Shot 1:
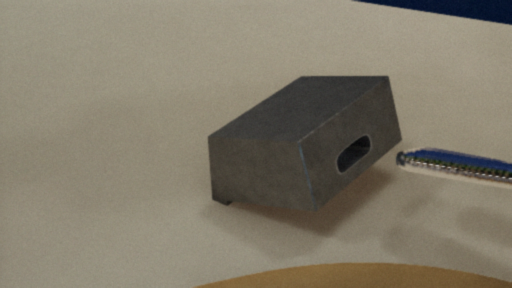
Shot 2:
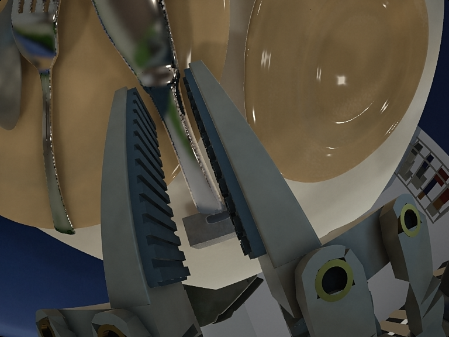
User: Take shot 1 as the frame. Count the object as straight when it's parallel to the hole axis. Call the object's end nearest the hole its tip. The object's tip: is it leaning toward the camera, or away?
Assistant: toward
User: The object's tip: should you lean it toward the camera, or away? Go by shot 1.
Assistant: away
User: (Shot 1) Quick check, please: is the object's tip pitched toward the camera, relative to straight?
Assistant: Yes
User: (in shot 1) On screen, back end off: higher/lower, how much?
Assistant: Lower, 6°
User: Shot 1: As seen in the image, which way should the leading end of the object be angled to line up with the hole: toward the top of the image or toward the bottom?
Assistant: bottom
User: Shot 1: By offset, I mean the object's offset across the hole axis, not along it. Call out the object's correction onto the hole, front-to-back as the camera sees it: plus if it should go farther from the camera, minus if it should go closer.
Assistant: -3.9 mm
